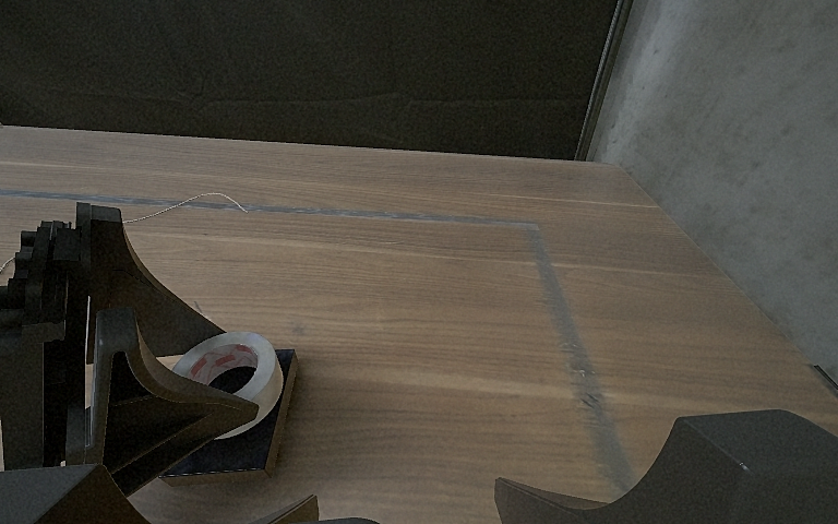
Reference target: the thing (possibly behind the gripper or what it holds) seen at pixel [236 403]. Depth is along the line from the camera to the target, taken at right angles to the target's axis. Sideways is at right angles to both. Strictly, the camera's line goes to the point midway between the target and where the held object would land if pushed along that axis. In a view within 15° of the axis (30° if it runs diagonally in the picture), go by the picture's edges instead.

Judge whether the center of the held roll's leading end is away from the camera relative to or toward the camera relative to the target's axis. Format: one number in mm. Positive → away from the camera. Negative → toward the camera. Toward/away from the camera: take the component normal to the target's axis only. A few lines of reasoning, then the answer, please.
Lower end at [234, 391], target at [236, 403]
Gap along the axis ≈ 10.3 mm
Pushed straight on, it lands at [239, 398]
Its miss has a component of 2.1 px away from the camera
Scale that way ≈ 1.08 px/mm
Offset = 2.1 / 1.08 = 1.9 mm
Answer: 1.9
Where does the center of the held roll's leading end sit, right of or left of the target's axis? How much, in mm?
right, 3.2 mm
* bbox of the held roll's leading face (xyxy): [181, 353, 283, 439]
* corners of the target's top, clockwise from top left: [214, 351], [294, 348], [264, 470], [156, 478]
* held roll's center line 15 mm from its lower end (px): [228, 380]
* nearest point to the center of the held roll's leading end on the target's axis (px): [231, 396]
